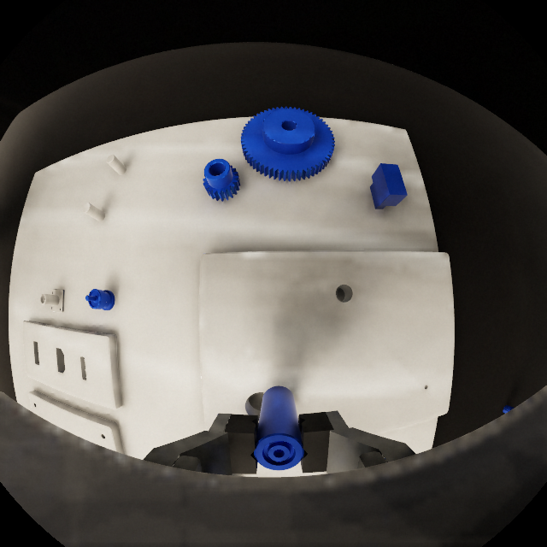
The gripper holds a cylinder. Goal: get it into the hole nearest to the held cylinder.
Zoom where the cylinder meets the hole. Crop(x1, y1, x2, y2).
crop(220, 360, 340, 480)
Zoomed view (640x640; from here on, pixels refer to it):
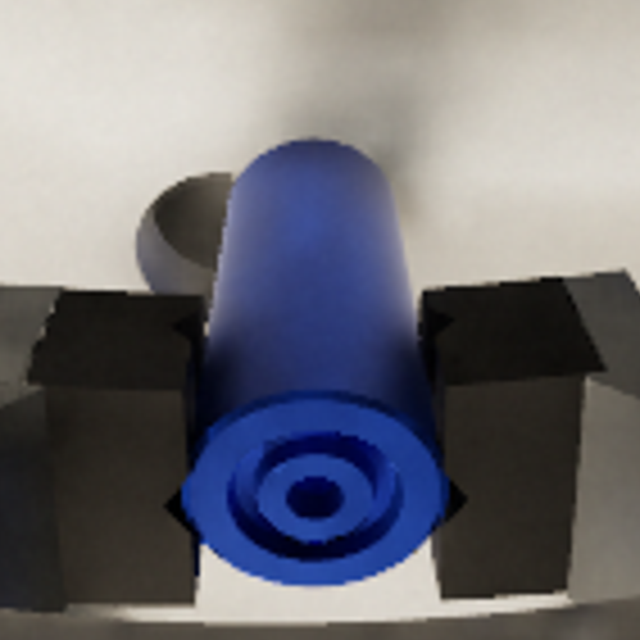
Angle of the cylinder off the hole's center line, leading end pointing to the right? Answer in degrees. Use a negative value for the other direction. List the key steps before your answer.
Leading end at (312, 212)
30 mm back along its center line: (313, 357)
If it were straight, that would be at (318, 351)
The difference has a component of 4.1 px to the left
At about 13.6 px/mm, that's 4.1 / 13.6 = 0.3 mm
Its back end leans asin(0.3 / 30) = 1° that way, so its leading end points to the right
Answer: 1
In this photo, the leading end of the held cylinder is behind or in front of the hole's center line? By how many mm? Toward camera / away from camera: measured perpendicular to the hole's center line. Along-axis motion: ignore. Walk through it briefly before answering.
Leading end at (312, 212), hole at (222, 251)
Gap along the axis ≈ 0.3 mm
Pushed straight in, it lands at (312, 211)
Its miss has a component of 44.1 px toward the viewer
Scale that way ≈ 9.14 px/mm
Offset = 44.1 / 9.14 = 4.8 mm
Answer: 4.8 mm in front
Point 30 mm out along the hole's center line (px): (201, 397)
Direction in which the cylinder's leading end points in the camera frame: [0.02, 0.14, 0.99]
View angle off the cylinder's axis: 22 degrees
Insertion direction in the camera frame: [0.00, 0.16, 0.99]
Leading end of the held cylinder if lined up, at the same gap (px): (222, 252)
